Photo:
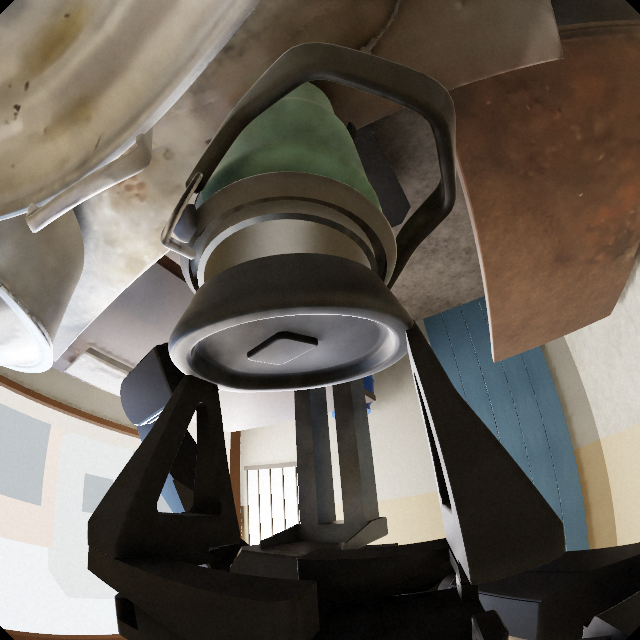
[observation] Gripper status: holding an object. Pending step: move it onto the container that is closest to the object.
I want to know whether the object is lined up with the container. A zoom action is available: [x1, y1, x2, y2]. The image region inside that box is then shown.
[170, 120, 470, 420]
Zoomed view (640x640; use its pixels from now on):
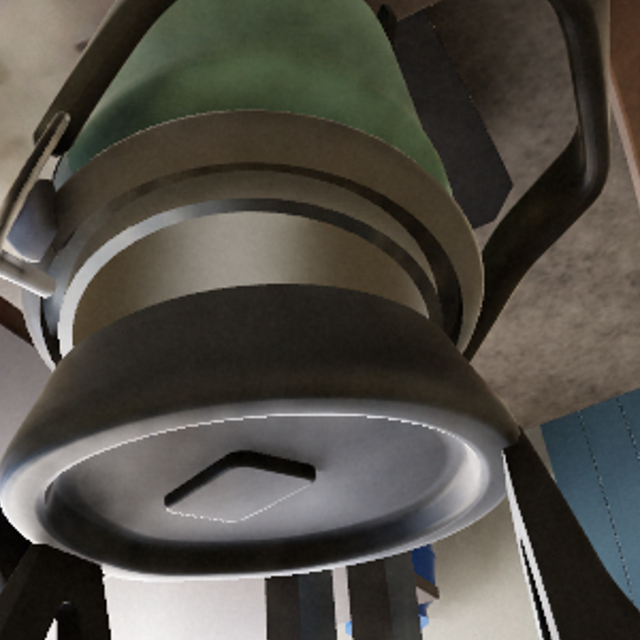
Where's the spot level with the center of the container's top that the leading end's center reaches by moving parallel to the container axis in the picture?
(249, 381)
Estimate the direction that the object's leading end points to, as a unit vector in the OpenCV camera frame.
[-0.11, -0.89, 0.43]
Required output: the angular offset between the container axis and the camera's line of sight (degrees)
50°
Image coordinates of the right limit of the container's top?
(441, 358)
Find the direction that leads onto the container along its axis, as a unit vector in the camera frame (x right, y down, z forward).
[-0.07, -0.83, 0.55]
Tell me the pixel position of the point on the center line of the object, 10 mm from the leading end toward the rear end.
(253, 469)
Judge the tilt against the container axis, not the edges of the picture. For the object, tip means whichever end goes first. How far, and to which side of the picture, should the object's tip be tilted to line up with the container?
3° to the right
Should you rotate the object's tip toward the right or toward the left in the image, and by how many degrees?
Toward the right, 3°
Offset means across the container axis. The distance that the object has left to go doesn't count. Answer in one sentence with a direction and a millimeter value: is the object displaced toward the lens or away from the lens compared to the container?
It is displaced 7.0 mm away from the lens.
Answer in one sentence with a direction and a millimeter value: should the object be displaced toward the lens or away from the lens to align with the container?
It should be displaced 7.0 mm toward the lens.
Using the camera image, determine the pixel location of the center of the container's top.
(251, 357)
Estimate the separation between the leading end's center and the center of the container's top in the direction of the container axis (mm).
8.3 mm
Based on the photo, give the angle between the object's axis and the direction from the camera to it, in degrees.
63°
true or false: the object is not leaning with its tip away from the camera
true
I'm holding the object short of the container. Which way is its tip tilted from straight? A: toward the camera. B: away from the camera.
A
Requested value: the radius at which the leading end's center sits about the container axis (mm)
7.0 mm
